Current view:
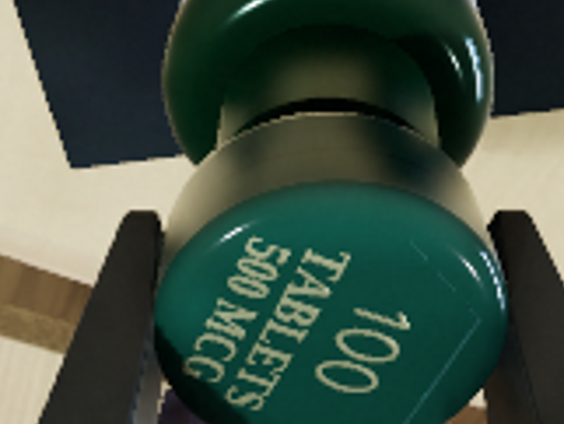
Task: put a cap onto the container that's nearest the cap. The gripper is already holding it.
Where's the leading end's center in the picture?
(324, 251)

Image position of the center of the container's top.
(327, 197)

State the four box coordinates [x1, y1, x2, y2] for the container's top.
[210, 97, 445, 284]

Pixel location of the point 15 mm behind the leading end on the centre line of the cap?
(331, 329)

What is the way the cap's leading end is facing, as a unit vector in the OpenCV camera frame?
[0.03, -0.53, 0.85]

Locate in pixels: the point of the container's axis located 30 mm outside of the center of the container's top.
(325, 365)

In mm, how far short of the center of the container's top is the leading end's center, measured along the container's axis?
10.4 mm

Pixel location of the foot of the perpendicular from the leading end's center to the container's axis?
(327, 249)

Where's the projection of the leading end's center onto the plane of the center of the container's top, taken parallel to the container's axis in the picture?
(325, 199)

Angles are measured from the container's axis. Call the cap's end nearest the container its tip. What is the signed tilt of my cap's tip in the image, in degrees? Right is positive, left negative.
-3°

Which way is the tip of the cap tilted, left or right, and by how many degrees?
Left, 3 degrees

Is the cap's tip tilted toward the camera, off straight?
No.

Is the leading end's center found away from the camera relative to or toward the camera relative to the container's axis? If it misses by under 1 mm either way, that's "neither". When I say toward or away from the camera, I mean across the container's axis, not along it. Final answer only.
neither
